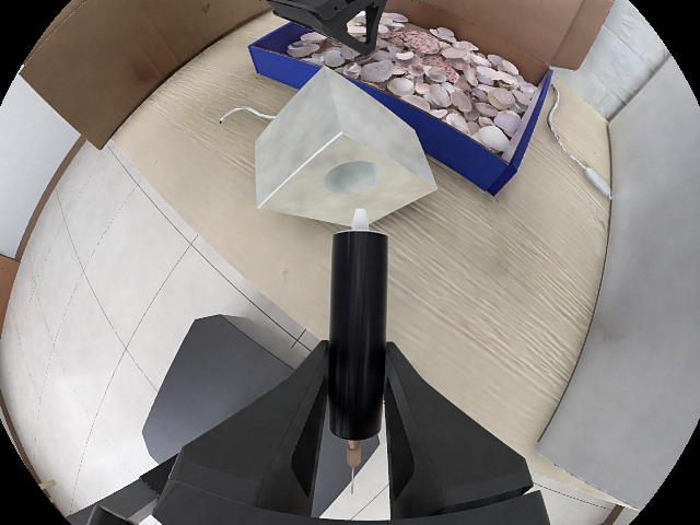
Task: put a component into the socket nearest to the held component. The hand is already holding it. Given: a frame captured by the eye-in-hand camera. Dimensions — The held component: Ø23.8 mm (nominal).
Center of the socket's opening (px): (352, 178)
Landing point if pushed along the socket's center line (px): (353, 179)
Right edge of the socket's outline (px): (381, 172)
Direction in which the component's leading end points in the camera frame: [0.02, -1.00, 0.10]
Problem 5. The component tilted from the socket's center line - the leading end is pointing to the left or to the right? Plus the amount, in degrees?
13° right
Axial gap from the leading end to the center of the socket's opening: 16.1 mm
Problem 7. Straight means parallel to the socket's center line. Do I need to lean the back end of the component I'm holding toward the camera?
Yes.
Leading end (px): (360, 210)
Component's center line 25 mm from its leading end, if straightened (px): (373, 265)
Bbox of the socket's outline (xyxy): [323, 161, 381, 193]
